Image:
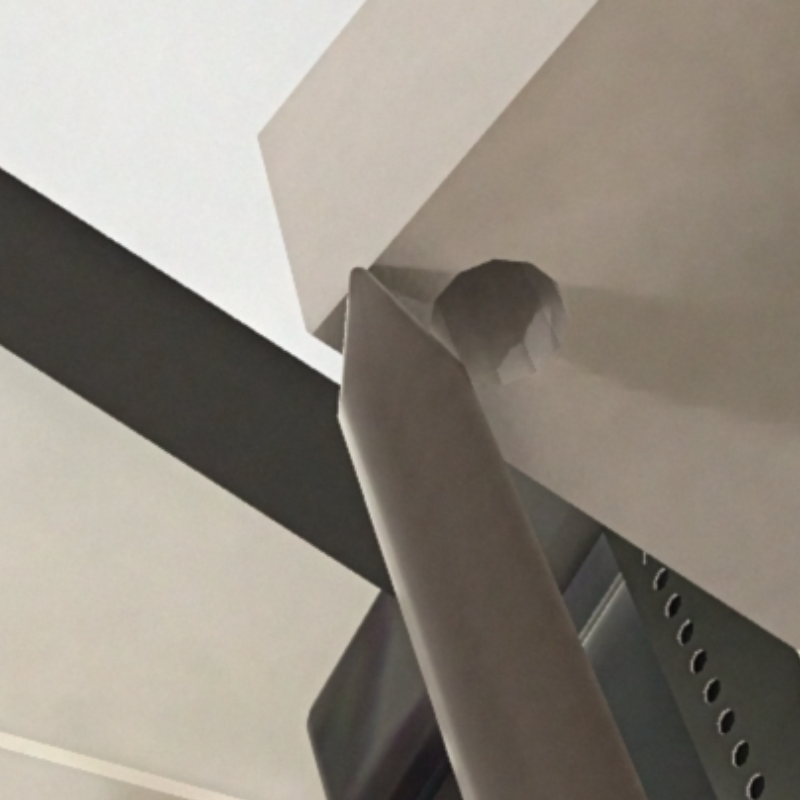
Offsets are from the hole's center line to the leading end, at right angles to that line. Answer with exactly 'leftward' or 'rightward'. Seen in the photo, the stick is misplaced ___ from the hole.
leftward
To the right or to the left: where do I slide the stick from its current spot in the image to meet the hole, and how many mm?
To the right, 7.7 mm
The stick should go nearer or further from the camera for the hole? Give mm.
Further, 7.8 mm.
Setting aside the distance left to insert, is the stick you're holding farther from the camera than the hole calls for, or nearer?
Nearer
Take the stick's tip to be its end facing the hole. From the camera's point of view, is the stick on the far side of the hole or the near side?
The near side
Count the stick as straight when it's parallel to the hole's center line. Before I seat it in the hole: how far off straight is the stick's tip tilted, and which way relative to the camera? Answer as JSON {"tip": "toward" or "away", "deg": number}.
{"tip": "toward", "deg": 7}
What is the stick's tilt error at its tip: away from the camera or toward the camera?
The tip is off by 7° toward the camera.
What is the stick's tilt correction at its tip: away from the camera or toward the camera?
The tip needs 7° away from the camera.
